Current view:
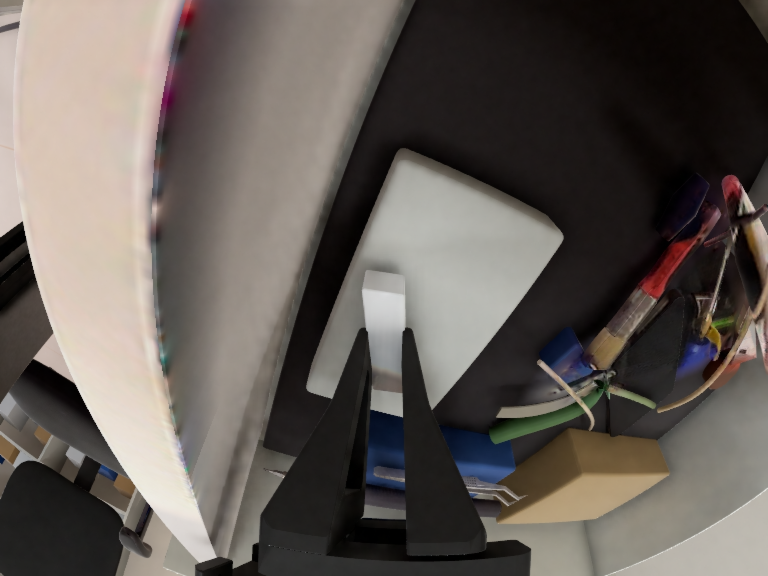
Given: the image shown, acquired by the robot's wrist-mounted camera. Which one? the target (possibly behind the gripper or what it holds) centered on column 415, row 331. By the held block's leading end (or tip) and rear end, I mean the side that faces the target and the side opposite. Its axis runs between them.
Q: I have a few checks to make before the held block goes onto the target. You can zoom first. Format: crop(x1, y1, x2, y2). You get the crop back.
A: crop(100, 20, 560, 480)
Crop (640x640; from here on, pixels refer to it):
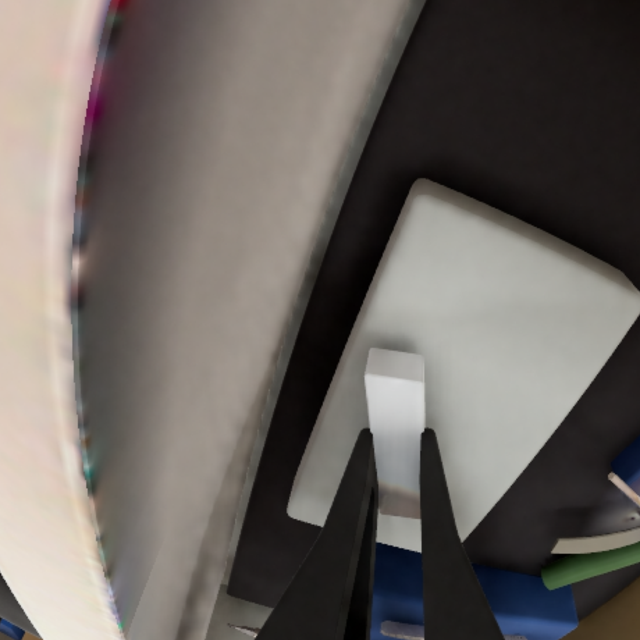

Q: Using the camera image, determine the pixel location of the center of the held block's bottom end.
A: (400, 426)

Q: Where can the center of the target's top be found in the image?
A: (439, 433)

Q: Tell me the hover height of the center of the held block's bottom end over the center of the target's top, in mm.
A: 5

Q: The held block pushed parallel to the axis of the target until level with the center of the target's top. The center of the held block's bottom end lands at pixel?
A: (401, 415)

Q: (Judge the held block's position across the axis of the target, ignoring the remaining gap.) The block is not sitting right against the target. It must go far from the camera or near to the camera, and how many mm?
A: Far from the camera, by 7 mm.

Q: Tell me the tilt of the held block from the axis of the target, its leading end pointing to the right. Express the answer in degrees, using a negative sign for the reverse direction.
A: +1

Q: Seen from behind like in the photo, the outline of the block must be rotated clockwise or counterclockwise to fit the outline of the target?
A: clockwise
